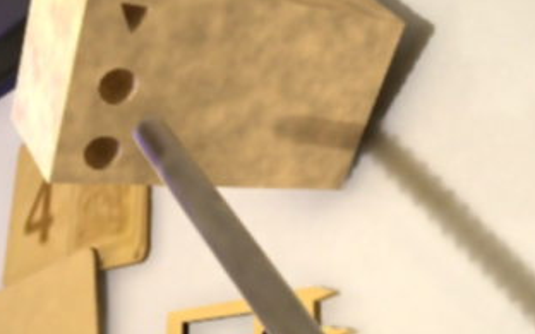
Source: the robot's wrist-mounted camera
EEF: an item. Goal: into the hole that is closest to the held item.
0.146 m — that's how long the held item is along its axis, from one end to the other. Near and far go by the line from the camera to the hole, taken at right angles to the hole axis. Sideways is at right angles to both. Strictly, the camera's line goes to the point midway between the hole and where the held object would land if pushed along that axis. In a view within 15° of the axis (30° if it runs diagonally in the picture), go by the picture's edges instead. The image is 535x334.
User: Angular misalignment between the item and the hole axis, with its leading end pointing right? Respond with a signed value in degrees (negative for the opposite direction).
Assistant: 1
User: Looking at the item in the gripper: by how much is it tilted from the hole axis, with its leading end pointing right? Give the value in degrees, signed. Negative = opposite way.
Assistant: 1
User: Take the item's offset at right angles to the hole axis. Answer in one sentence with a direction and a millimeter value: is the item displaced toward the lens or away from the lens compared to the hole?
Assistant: It is displaced 5.9 mm away from the lens.
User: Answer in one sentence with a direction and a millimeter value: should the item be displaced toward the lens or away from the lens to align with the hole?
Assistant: It should be displaced 5.9 mm toward the lens.
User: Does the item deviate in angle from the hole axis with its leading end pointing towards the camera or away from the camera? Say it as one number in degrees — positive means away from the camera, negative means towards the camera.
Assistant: -1
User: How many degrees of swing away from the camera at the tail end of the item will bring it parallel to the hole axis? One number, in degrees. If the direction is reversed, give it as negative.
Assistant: -1
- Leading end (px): (150, 131)
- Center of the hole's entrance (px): (118, 87)
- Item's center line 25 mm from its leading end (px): (195, 194)
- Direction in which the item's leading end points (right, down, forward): [-0.51, -0.60, 0.62]
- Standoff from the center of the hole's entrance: 11.9 mm
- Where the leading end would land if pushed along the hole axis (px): (131, 105)
